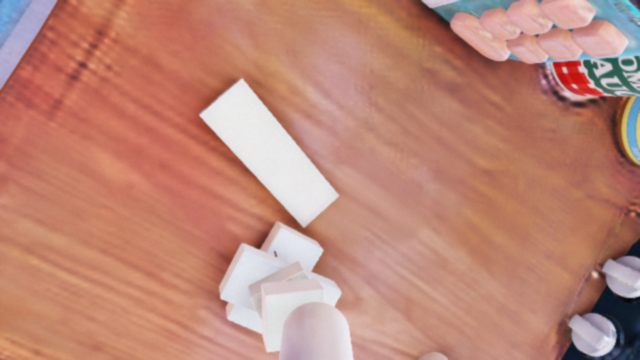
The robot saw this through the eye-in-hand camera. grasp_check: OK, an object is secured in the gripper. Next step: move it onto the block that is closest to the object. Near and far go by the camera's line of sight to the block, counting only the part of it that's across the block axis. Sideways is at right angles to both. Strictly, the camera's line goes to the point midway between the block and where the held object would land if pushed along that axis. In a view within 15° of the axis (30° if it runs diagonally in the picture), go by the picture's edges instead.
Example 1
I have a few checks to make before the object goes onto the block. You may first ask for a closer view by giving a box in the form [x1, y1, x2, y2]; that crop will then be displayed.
[240, 220, 380, 360]
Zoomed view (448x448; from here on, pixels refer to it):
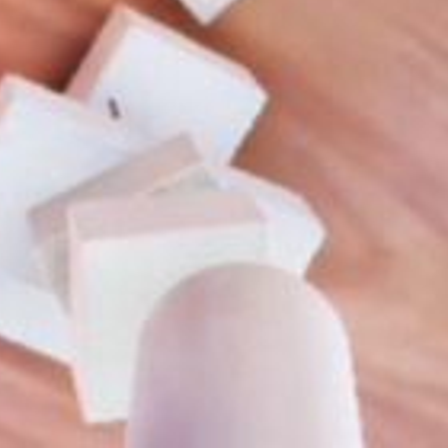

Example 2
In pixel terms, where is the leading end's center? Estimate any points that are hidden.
[243, 357]

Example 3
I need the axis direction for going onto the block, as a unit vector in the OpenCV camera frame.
[-0.25, -0.19, 0.95]

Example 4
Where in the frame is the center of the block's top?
[178, 323]

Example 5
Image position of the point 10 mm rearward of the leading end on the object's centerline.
[242, 396]

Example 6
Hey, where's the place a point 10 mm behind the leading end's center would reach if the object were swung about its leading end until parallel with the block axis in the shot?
[261, 394]

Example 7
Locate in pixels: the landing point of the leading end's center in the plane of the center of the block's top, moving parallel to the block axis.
[218, 306]

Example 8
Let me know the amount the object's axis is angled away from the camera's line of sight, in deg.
30.3

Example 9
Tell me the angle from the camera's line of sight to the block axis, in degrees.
30.4

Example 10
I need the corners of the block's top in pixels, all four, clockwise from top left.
[80, 241], [272, 220], [271, 400], [83, 426]

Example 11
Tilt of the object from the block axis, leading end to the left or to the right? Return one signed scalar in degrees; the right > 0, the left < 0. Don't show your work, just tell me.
+14.0

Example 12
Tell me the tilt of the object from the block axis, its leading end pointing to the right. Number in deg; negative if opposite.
+14.0

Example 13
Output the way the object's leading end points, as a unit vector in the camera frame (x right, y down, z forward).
[0.00, -0.21, 0.98]

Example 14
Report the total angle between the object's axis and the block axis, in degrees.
14.9

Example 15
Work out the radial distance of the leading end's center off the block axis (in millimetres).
6
